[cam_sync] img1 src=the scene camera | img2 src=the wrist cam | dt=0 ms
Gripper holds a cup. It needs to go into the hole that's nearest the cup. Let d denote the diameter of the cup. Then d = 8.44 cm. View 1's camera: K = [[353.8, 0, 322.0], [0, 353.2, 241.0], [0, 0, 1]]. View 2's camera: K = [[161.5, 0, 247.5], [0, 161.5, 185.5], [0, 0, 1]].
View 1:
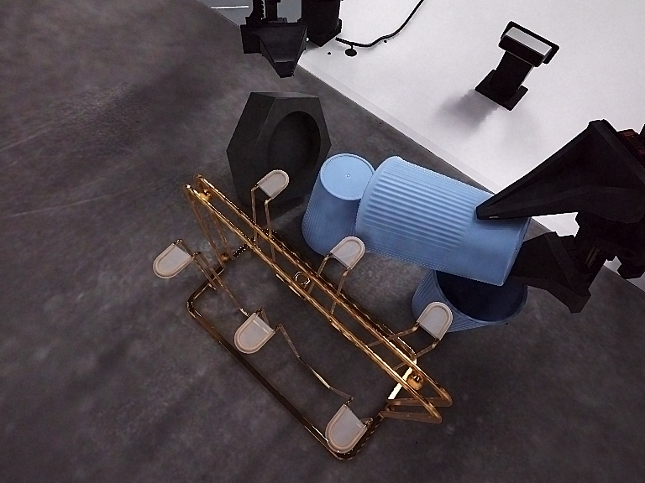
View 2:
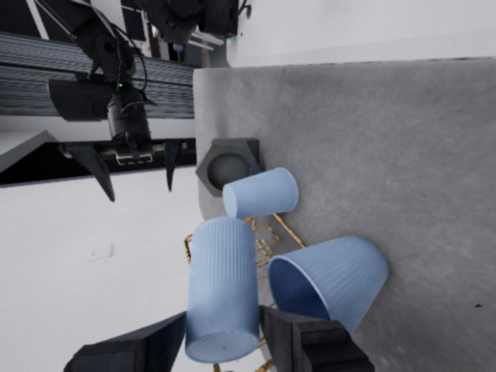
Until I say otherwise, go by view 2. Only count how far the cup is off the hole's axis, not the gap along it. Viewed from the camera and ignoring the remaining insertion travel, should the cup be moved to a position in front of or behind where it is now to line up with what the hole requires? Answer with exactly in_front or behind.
in_front
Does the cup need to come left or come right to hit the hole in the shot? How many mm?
Right, 8.1 mm
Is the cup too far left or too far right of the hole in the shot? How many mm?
Left, 8.1 mm
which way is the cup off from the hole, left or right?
left
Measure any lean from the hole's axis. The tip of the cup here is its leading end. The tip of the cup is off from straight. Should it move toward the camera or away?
toward
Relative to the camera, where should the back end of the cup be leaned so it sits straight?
Away from the camera
